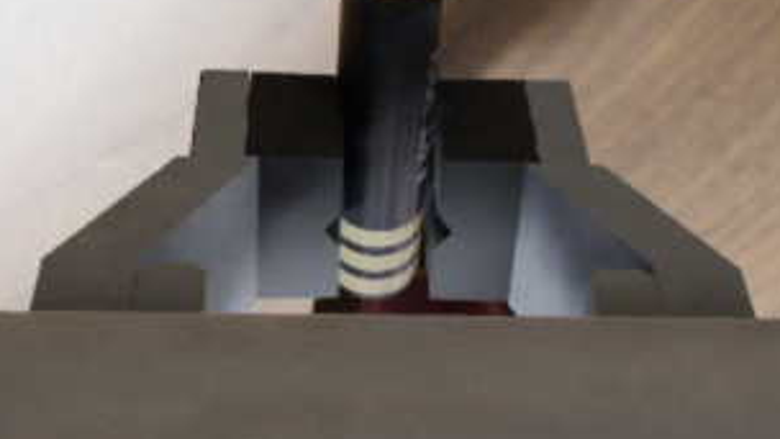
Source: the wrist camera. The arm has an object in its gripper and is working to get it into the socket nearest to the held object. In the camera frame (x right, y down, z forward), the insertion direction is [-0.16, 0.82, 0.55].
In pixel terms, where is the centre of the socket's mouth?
(433, 318)
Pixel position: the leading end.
(371, 270)
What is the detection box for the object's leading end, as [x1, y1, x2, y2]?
[326, 236, 415, 305]
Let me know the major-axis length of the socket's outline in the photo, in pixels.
123 px
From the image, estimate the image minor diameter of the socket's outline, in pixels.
83 px
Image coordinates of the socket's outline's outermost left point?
(373, 309)
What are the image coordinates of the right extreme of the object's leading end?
(415, 276)
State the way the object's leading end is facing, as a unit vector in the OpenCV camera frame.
[-0.11, 0.71, 0.69]
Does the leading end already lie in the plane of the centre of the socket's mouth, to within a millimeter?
No
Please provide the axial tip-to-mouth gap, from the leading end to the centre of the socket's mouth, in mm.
10.1 mm
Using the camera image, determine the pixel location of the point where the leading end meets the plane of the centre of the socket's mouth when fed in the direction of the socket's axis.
(361, 335)
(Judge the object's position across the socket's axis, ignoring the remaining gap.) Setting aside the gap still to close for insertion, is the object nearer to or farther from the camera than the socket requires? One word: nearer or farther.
nearer
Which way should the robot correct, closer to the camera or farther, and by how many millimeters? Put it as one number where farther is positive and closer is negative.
+4.7 mm
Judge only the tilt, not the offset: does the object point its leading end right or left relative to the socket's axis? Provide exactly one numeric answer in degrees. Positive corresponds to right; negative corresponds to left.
2
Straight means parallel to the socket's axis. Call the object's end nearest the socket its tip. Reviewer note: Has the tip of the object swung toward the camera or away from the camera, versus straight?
The tip has swung 10° away from the camera.
